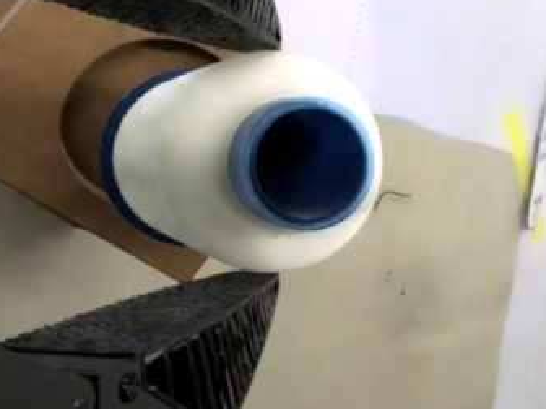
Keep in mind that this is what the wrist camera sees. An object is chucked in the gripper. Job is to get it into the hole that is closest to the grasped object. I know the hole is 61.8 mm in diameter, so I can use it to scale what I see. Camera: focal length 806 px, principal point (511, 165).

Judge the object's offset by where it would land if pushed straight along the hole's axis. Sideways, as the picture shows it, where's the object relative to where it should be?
Too far right
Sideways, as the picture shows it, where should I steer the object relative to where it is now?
Further left
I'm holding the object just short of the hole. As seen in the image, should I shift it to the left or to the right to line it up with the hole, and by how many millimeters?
To the left, 6.7 mm
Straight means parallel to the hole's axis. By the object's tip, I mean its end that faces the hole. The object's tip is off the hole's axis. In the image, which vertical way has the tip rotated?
Down
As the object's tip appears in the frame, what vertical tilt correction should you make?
Tip tilted up
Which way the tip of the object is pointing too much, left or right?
It points too much to the left.
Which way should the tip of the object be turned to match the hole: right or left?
Right
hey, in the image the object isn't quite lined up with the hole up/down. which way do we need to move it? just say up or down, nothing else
up
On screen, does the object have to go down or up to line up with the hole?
Up
